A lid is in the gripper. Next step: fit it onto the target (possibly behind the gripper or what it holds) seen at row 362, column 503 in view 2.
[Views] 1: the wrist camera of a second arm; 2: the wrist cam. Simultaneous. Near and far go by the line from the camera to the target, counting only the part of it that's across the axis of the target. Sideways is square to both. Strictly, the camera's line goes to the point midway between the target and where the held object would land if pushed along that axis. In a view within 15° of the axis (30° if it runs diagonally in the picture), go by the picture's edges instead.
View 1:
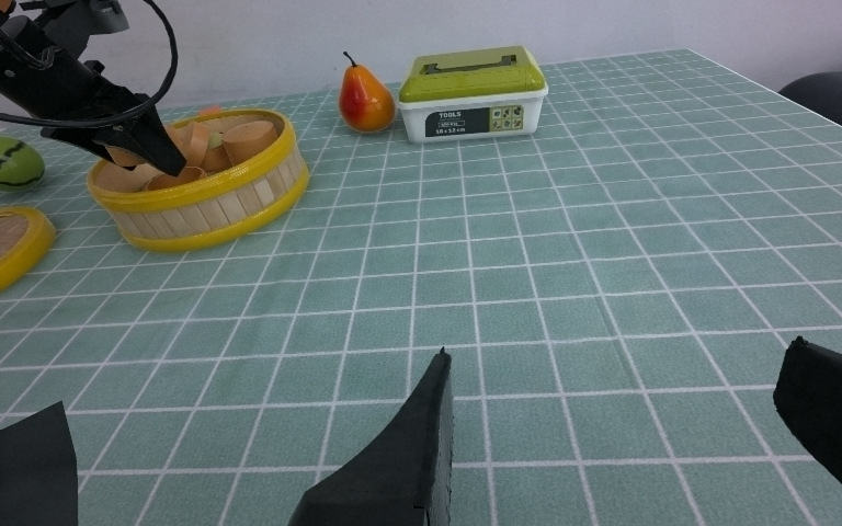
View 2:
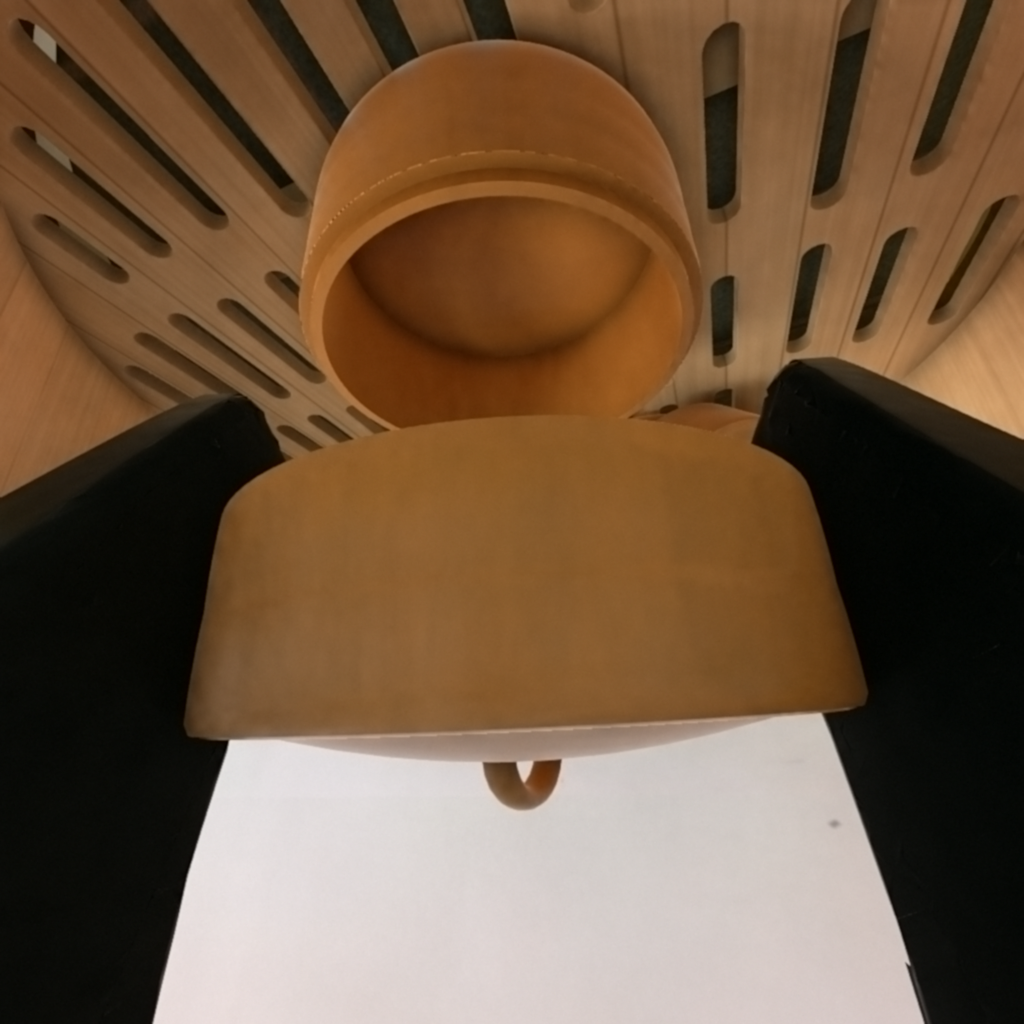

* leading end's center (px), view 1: (149, 152)
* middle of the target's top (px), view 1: (174, 179)
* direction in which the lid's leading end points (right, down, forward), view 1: [0.11, 0.77, 0.63]
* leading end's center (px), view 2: (517, 555)
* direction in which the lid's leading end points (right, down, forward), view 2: [-0.04, -0.93, 0.36]
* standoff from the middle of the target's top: 34.8 mm
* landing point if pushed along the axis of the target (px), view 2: (507, 328)
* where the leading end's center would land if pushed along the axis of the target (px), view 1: (168, 183)

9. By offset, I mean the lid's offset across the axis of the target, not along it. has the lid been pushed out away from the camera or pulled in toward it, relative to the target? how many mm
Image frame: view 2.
pulled in toward the camera, 7.5 mm

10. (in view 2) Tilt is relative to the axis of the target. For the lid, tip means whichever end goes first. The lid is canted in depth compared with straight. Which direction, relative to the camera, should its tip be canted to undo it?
Away from the camera

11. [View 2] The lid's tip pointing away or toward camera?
toward

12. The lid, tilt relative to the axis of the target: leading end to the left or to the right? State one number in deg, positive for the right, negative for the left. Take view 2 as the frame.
-0.3
